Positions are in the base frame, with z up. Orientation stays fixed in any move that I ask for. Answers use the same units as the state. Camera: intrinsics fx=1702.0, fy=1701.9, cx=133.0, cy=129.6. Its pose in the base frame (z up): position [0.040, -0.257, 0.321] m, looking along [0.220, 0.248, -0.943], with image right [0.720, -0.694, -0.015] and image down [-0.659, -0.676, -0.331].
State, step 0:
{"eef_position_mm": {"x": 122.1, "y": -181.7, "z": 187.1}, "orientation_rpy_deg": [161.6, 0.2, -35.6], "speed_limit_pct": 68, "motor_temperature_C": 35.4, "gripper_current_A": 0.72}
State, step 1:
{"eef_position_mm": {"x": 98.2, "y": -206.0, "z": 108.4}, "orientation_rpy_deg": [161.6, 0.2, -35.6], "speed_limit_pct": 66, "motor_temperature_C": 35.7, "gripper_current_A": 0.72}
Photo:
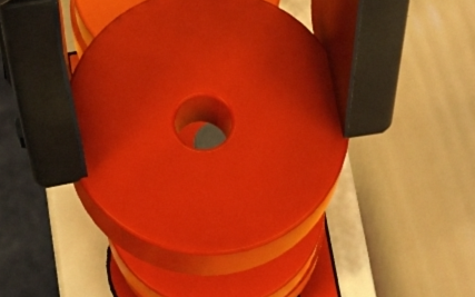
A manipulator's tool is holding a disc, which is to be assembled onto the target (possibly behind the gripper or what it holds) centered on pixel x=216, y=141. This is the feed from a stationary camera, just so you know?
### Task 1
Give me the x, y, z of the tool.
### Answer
{"x": 98.2, "y": -206.0, "z": 108.4}
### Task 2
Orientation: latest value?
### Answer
[161.6, 0.2, -35.6]
